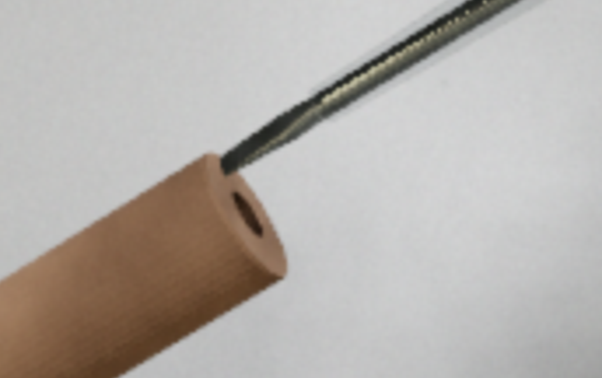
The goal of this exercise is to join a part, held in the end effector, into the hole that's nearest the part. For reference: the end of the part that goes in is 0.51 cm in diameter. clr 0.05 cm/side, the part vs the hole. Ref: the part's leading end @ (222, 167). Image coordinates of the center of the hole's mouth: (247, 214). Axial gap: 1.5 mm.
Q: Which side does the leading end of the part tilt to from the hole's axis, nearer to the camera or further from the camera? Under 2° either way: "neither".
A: further
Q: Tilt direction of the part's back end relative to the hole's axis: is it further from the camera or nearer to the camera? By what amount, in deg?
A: nearer, 11°
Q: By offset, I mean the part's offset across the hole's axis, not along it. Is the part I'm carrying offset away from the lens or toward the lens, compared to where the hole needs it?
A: It's offset toward the lens.
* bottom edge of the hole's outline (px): (262, 237)
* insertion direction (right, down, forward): [-0.85, 0.51, 0.14]
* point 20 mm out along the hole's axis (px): (397, 123)
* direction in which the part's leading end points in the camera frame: [-0.82, 0.48, 0.32]
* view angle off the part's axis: 65°
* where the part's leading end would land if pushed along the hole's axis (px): (210, 174)
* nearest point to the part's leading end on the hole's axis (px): (259, 207)
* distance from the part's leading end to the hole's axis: 8 mm
